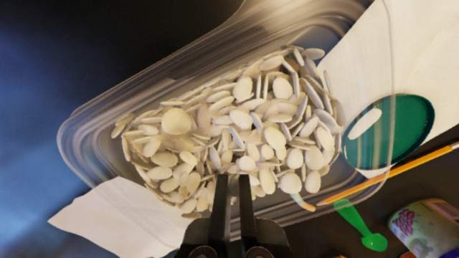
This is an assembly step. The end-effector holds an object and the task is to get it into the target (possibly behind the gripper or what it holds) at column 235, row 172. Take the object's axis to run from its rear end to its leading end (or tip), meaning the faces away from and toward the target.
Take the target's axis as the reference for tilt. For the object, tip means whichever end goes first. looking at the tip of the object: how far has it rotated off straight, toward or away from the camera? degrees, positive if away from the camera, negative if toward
-5°
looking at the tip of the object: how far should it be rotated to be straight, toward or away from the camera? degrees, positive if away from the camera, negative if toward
+5°
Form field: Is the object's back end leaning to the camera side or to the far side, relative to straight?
The back end leans 5° to the far side.
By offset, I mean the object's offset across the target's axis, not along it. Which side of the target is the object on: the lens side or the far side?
the far side
